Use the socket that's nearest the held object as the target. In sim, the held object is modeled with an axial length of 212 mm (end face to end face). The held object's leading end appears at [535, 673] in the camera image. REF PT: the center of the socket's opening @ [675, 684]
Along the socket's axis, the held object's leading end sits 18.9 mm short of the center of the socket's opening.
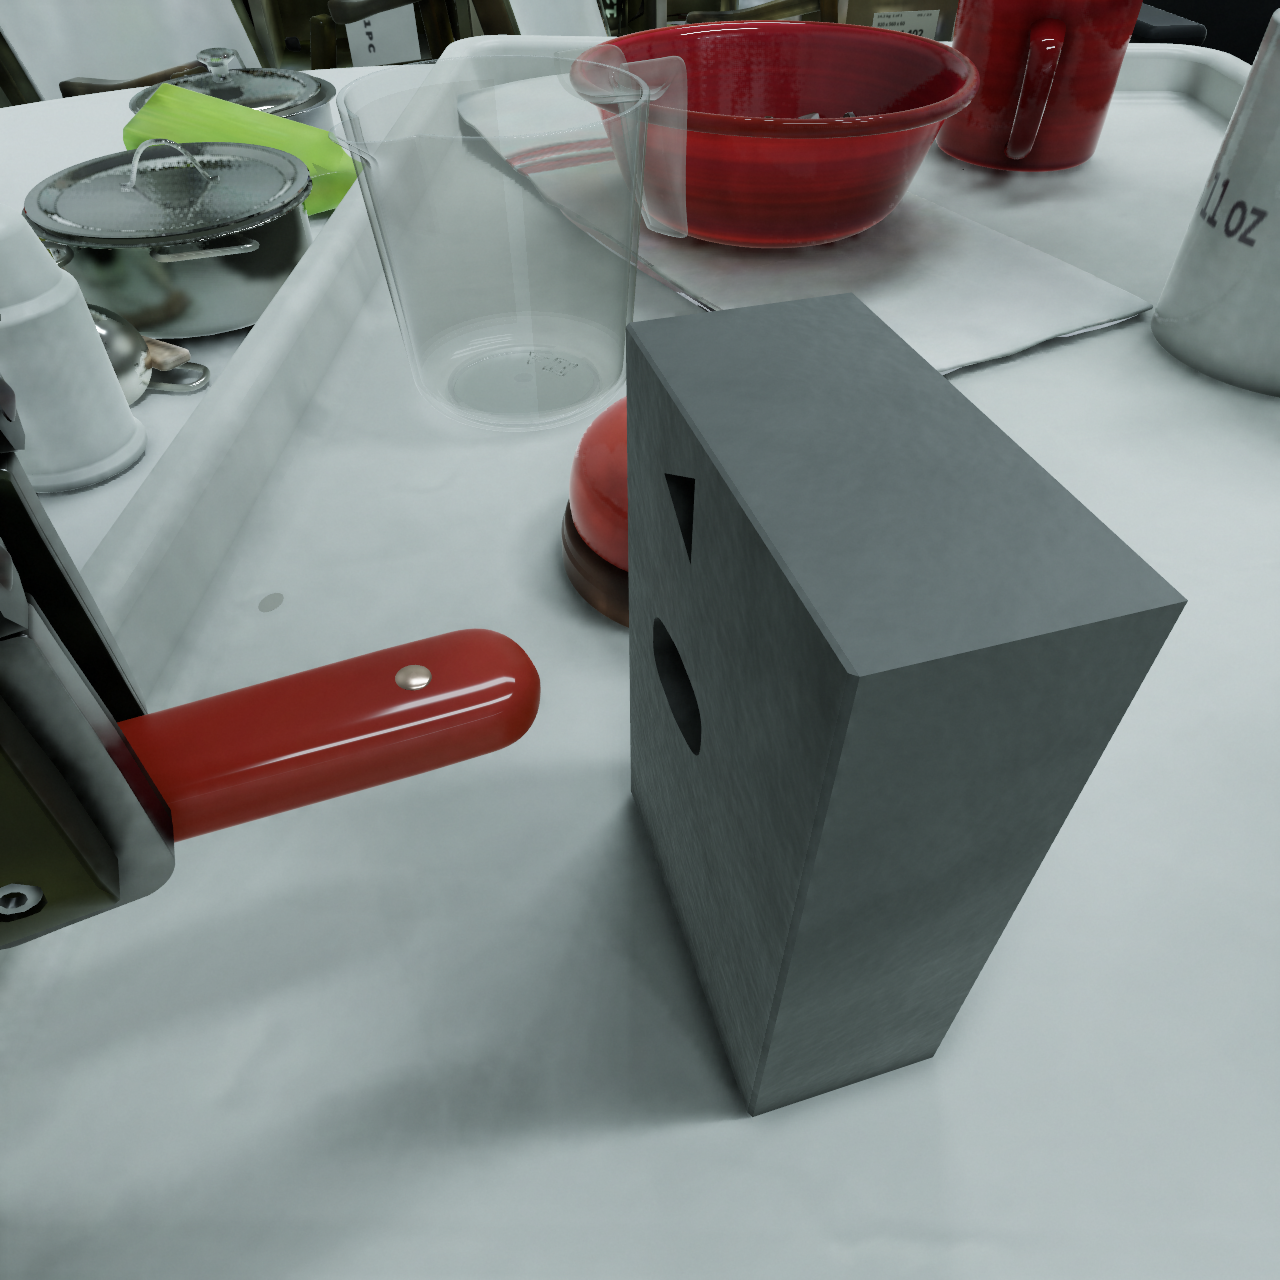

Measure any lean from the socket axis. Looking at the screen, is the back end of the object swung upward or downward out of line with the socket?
downward
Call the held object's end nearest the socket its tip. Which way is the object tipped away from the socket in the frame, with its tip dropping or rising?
rising
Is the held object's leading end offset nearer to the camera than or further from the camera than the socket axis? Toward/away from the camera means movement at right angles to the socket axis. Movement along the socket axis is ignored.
Further
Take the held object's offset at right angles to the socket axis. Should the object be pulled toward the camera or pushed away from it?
pulled
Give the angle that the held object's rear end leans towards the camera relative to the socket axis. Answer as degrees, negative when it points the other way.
11
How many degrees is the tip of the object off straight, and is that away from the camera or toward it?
11°, away from the camera
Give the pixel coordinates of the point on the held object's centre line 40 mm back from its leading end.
[230, 756]
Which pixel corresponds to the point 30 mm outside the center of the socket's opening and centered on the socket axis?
[464, 732]
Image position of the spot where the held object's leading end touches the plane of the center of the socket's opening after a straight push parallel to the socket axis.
[664, 645]
